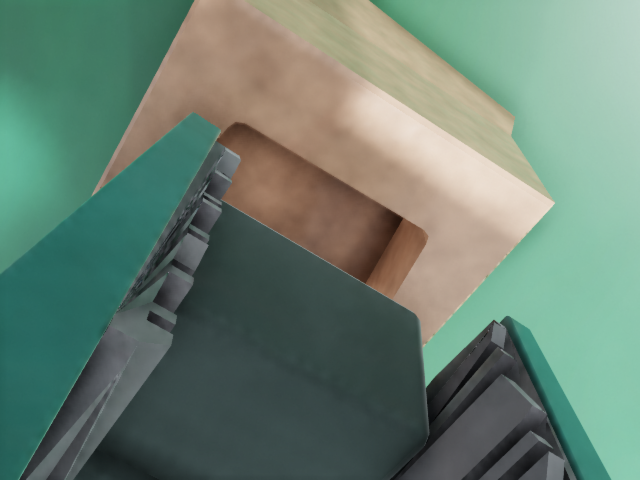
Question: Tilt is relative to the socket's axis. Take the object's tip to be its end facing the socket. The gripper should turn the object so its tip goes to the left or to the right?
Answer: So the tip goes to the left.
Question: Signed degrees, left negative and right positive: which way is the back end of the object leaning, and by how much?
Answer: -4°
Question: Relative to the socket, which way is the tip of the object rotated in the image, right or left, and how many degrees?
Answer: Right, 4 degrees
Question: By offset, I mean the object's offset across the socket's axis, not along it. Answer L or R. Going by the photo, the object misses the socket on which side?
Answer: L
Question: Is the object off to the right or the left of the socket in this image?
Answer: The left
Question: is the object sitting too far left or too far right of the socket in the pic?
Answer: too far left
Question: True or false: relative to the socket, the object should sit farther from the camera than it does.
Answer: False
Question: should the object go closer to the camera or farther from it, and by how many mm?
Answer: closer to the camera, 3.6 mm
